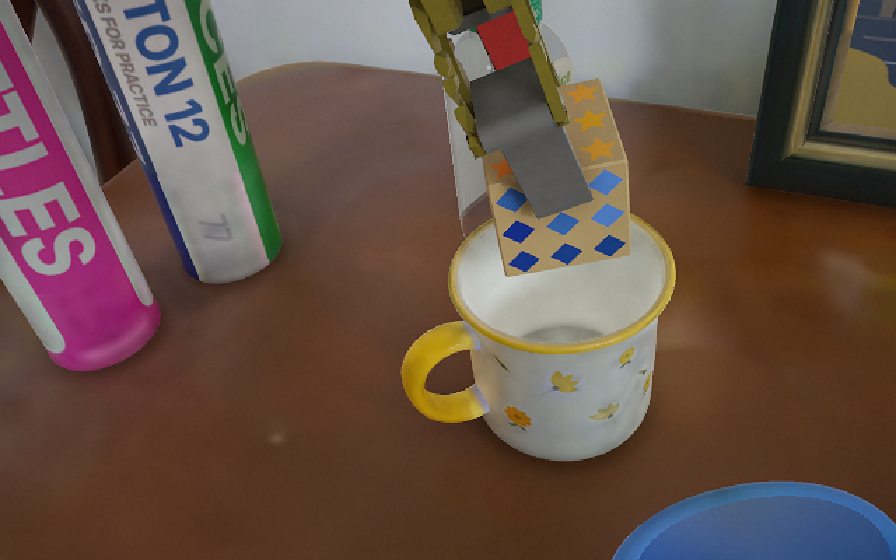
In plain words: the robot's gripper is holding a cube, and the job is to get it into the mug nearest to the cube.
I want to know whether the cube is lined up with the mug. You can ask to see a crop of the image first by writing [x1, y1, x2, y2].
[410, 100, 740, 430]
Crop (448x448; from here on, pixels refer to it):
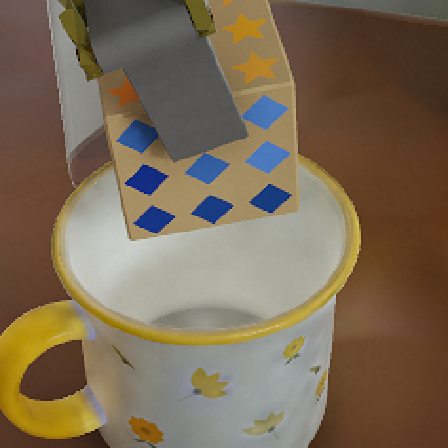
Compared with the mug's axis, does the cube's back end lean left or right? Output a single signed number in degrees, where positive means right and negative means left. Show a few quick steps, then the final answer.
Lower end at (200, 168)
10 mm back along its center line: (198, 147)
If it were straight, that would be at (200, 145)
The difference has a component of 2.1 px left
At about 3.03 px/mm, that's 2.1 / 3.03 = 0.7 mm
Its back end leans asin(0.7 / 10) = 4° that way, so its lower end points right
So: -4
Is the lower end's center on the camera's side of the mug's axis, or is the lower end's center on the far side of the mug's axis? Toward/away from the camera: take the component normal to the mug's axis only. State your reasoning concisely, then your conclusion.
Lower end at (200, 168), mug at (202, 226)
Gap along the axis ≈ 13.9 mm
Pushed straight in, it lands at (201, 199)
Its miss has a component of 26.9 px away from the camera
Scale that way ≈ 1.91 px/mm
Offset = 26.9 / 1.91 = 14.1 mm
So: far side
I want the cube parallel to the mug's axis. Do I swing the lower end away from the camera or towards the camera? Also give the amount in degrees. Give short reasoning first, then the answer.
Lower end at (200, 168)
10 mm back along its center line: (198, 147)
If it were straight, that would be at (200, 145)
The difference has a component of 2.2 px towards the camera
At about 1.84 px/mm, that's 2.2 / 1.84 = 1.2 mm
Its back end leans asin(1.2 / 10) = 7° that way, so its lower end points away from the camera
So: towards, 7°
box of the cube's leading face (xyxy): [111, 99, 300, 244]
